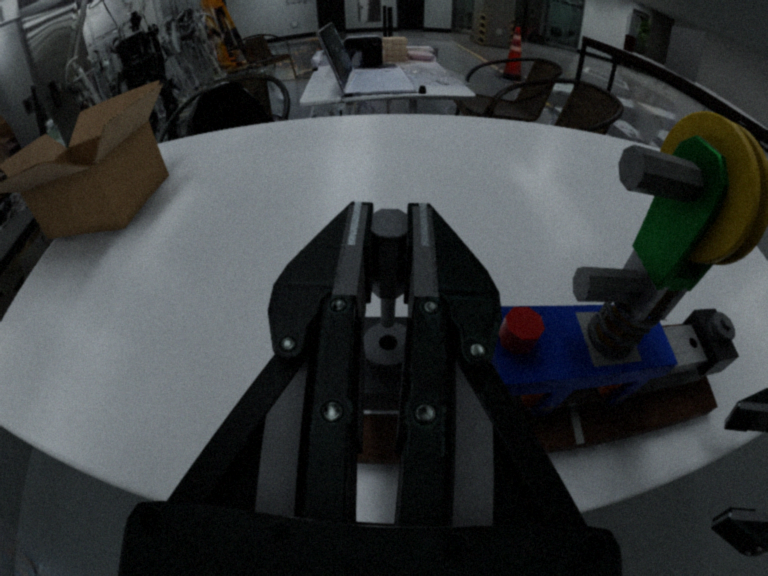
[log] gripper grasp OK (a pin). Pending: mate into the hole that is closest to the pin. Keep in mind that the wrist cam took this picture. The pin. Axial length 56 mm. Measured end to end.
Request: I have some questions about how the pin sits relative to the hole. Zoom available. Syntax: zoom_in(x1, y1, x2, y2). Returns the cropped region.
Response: zoom_in(340, 280, 440, 380)
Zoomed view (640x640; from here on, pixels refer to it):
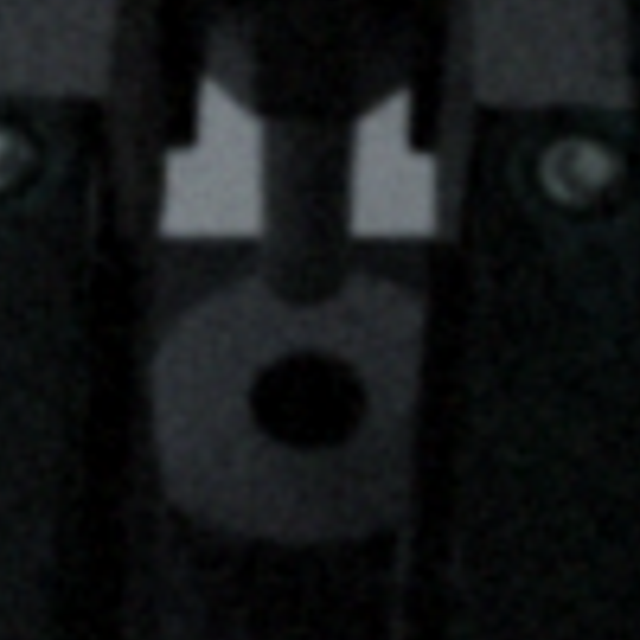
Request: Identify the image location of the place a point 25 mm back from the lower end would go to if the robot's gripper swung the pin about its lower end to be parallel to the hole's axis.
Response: (299, 31)
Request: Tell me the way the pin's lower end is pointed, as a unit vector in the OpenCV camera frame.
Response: [0.00, 0.64, 0.77]
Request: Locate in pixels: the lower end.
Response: (304, 276)
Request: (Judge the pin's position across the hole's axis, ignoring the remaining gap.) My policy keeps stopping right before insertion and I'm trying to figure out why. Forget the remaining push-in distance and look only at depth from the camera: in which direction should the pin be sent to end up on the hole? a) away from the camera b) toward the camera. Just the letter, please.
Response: b
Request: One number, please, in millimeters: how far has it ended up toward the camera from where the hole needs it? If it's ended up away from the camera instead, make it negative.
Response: -2.0 mm
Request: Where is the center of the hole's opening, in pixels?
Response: (308, 400)
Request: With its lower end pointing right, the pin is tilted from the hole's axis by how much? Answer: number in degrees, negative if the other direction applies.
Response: -1
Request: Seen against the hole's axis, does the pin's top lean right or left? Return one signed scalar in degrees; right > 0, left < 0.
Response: 1
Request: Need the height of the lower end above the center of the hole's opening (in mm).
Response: 12.6 mm
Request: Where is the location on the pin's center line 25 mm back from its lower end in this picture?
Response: (309, 40)
